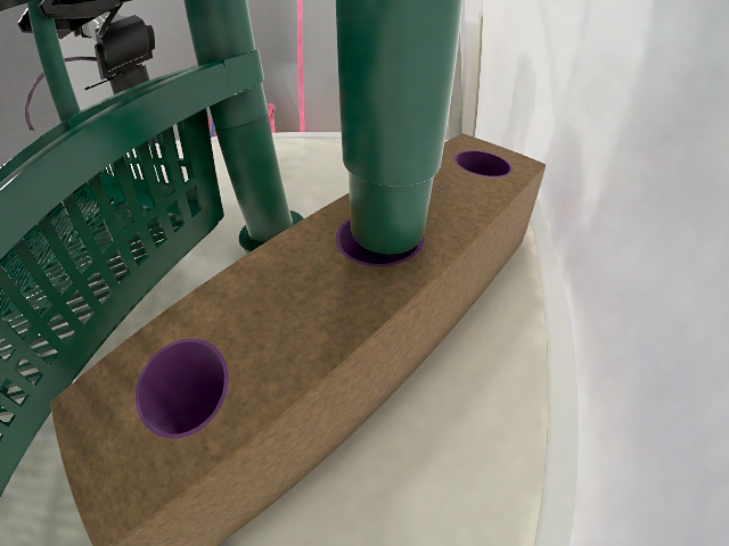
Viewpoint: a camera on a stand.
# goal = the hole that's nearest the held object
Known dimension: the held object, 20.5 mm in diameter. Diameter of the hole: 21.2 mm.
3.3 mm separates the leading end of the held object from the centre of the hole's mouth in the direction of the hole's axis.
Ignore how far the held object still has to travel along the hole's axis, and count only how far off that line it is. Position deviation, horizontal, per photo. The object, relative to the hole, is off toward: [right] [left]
Right
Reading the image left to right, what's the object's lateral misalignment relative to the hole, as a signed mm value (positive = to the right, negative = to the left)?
+2.0 mm
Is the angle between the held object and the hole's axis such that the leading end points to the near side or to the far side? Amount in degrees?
Far side, 5 degrees
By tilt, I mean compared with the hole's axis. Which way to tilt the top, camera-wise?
Away from the camera.
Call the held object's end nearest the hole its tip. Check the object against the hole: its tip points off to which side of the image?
Left
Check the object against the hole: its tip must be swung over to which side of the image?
Right
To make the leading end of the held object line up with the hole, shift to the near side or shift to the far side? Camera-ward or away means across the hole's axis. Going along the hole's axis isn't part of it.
Far side
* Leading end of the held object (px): (387, 227)
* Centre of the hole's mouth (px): (379, 235)
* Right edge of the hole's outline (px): (420, 235)
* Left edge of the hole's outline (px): (339, 236)
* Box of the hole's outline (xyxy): [339, 212, 420, 264]
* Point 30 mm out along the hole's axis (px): (376, 124)
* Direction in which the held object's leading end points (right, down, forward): [0.00, 0.63, 0.78]
